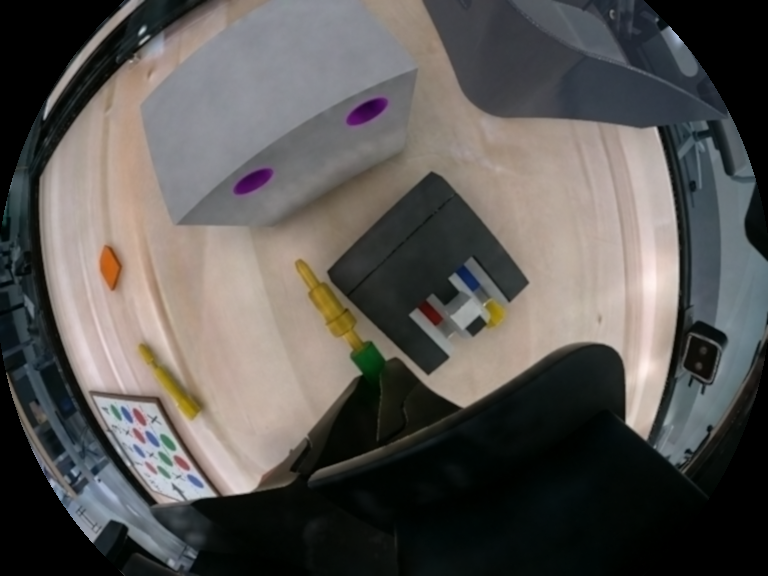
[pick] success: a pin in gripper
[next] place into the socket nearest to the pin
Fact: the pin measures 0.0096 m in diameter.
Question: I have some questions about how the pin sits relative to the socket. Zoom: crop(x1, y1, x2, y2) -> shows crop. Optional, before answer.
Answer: crop(130, 90, 390, 350)
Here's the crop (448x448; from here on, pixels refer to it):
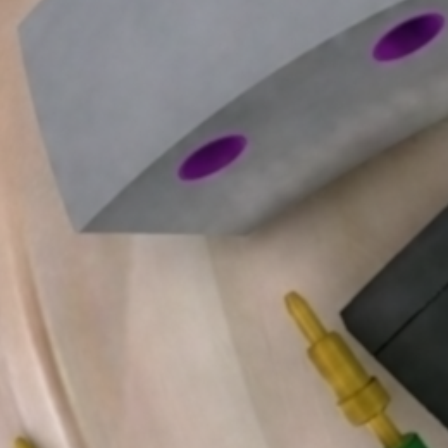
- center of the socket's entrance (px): (212, 158)
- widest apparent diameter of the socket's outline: 68 px
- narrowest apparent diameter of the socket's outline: 27 px
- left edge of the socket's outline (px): (183, 175)
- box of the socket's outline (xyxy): [182, 137, 242, 178]
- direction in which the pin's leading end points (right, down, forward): [-0.55, -0.82, -0.16]
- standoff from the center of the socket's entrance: 28.6 mm
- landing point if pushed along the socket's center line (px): (222, 168)
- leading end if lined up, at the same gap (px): (283, 292)
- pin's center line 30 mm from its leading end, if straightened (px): (368, 427)
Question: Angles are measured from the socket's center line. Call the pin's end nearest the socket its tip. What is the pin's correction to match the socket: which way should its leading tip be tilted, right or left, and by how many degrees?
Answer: Right, 4 degrees
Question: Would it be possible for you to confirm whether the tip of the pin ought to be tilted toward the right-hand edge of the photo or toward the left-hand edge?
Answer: It ought to be tilted toward the right-hand edge.
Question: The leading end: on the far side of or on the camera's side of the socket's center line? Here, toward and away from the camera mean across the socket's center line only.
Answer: far side
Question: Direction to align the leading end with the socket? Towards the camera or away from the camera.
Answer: towards
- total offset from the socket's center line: 6.8 mm
